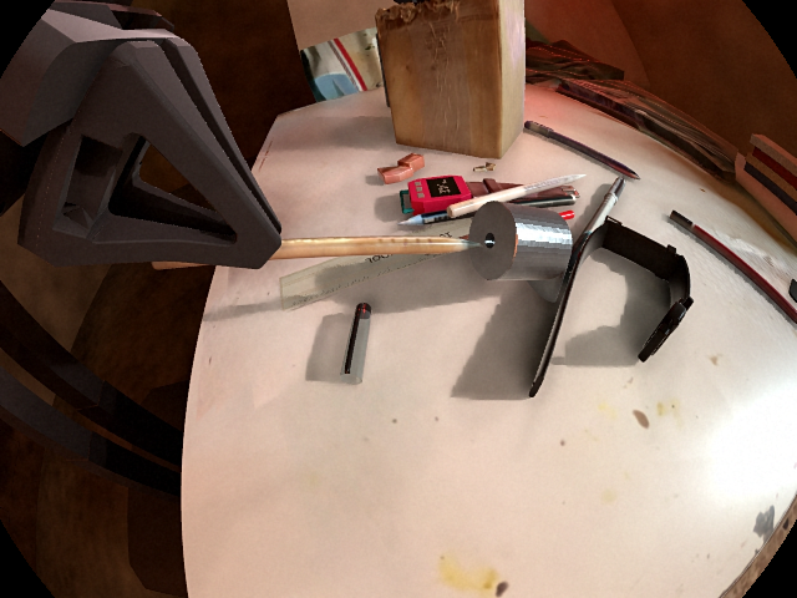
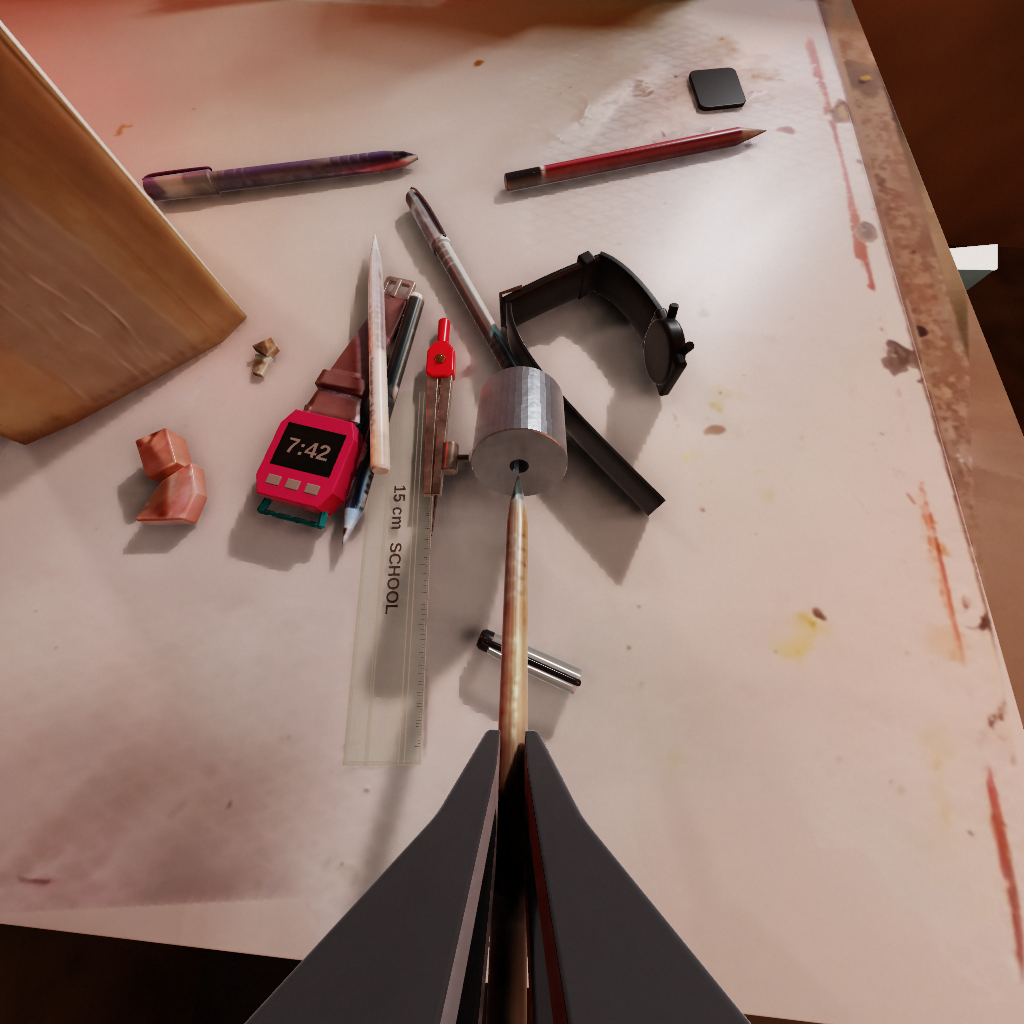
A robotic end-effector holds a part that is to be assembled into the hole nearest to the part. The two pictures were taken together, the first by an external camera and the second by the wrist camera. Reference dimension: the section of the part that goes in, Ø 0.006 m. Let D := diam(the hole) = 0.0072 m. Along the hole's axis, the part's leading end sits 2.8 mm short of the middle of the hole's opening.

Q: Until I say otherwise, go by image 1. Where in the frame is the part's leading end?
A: (482, 245)

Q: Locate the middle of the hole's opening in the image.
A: (489, 240)

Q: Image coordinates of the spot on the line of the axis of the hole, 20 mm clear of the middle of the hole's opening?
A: (451, 238)

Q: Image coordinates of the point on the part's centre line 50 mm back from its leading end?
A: (373, 245)

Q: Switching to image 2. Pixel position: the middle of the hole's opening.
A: (519, 466)

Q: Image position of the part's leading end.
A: (518, 477)

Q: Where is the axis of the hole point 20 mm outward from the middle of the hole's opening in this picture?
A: (517, 508)

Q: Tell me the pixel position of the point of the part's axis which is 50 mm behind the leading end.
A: (515, 603)

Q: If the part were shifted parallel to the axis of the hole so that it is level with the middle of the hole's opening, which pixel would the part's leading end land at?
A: (518, 471)

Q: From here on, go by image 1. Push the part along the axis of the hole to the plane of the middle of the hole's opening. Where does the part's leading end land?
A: (487, 245)

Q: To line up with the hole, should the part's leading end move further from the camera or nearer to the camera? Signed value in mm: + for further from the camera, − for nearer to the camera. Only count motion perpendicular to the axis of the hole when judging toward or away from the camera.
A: -1.8

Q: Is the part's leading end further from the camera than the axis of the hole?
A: yes

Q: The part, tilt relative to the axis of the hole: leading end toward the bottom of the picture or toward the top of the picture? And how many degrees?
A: up, 1 deg

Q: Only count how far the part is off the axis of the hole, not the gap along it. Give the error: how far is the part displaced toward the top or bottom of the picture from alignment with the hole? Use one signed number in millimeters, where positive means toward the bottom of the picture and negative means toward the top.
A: +2.3 mm

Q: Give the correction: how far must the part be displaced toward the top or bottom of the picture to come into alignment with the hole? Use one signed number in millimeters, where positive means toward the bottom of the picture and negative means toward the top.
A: -2.3 mm

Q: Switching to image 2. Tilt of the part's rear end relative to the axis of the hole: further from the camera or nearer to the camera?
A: further

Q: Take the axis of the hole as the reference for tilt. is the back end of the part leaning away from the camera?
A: yes
